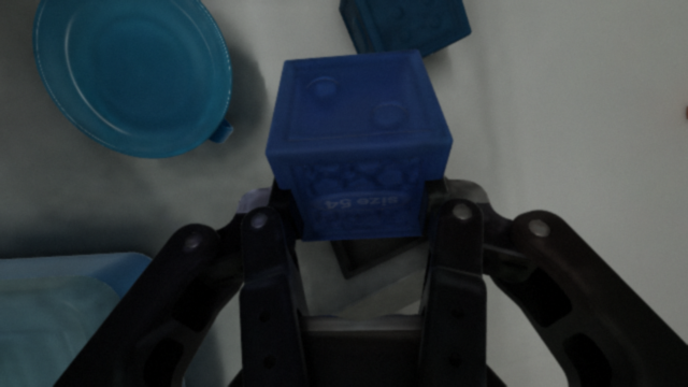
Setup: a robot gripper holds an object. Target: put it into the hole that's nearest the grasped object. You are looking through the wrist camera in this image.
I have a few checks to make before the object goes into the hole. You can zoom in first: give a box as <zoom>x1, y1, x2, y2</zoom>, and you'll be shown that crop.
<zoom>300, 0, 620, 320</zoom>
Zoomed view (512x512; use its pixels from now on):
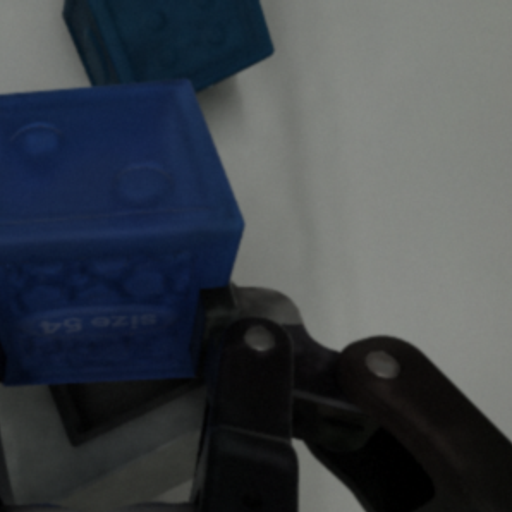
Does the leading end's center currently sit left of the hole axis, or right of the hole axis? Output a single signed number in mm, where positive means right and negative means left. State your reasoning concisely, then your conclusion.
Leading end at (95, 305), hole at (123, 329)
Gap along the axis ≈ 18.1 mm
Pushed straight in, it lands at (110, 338)
Its miss has a component of 15.5 px left
Scale that way ≈ 3.04 px/mm
Offset = 15.5 / 3.04 = 5.1 mm
So: -5.1
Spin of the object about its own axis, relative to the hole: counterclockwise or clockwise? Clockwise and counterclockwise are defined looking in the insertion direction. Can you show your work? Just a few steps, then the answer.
Across its leading end, its midline runs from (7, 311) to (185, 299)
Matched to the hole, that would run from (10, 334) to (176, 278)
So it's rolled about 19° clockwise
So: clockwise
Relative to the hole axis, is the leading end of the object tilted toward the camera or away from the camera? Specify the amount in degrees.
away, 4°
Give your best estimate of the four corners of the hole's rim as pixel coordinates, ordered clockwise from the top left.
(28, 311), (159, 244), (246, 352), (78, 437)
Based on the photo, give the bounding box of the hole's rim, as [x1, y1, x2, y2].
[28, 244, 246, 437]
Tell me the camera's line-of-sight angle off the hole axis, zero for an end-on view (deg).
37°
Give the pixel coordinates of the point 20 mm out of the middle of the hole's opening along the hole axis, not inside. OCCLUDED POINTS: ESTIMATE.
(108, 291)
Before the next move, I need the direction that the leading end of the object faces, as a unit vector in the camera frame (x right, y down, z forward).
[0.08, 0.62, 0.78]
